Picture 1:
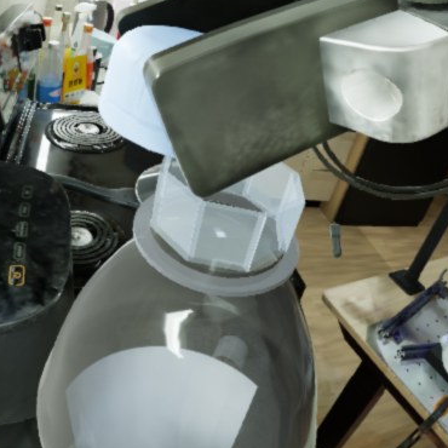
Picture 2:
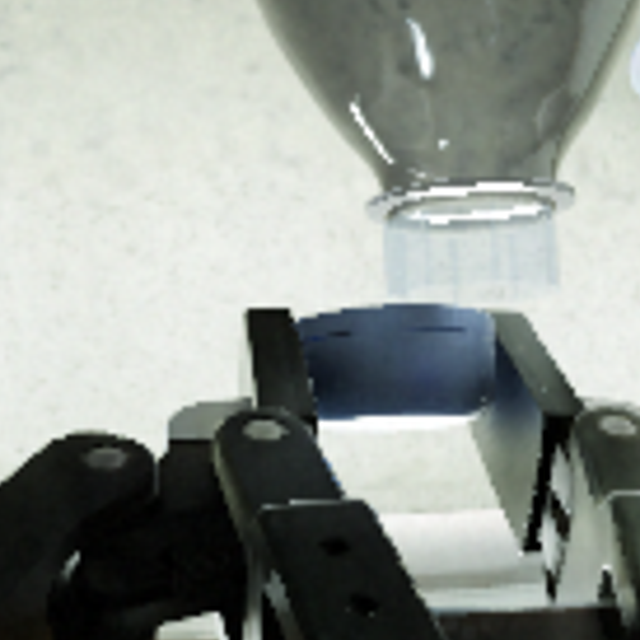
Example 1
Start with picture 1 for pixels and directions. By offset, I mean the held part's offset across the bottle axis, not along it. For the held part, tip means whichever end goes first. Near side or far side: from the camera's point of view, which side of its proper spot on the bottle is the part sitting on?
Far side
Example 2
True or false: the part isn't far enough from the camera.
False
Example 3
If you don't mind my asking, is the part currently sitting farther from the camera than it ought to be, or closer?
farther
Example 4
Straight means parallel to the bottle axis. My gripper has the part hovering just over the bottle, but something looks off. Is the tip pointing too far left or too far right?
Too far left.
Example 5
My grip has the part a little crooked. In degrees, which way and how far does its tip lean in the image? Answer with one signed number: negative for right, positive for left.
4°
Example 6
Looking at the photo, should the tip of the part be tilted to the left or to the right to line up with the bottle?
To the right.
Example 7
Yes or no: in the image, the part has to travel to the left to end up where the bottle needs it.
No
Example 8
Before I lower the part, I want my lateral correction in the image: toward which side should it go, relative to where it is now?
The right.
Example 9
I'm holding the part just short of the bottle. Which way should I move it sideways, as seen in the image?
Right.
